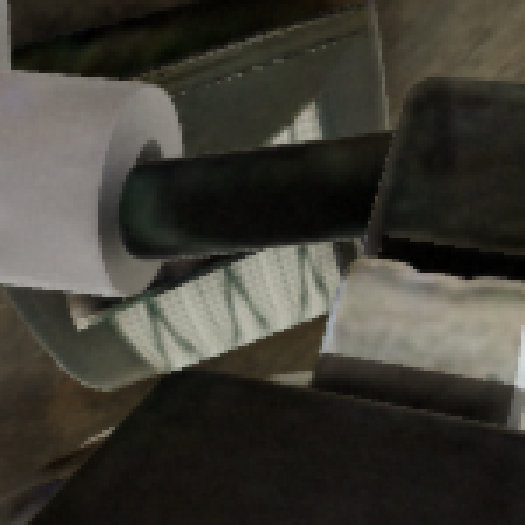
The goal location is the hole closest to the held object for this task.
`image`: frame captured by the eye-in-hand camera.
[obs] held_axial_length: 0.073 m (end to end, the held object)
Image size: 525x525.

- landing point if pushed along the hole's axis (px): (115, 211)
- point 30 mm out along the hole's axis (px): (368, 213)
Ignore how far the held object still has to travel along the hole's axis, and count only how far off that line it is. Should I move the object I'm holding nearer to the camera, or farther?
I should move it farther.
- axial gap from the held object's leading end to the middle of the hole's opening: 1.9 mm
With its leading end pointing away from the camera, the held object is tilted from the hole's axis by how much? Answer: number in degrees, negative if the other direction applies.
3
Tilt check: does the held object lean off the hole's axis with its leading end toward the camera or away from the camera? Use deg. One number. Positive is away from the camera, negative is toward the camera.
3
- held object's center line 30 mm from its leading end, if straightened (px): (372, 238)
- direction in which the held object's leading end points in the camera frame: [-0.98, 0.13, 0.15]
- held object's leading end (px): (130, 213)
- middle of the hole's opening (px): (145, 190)
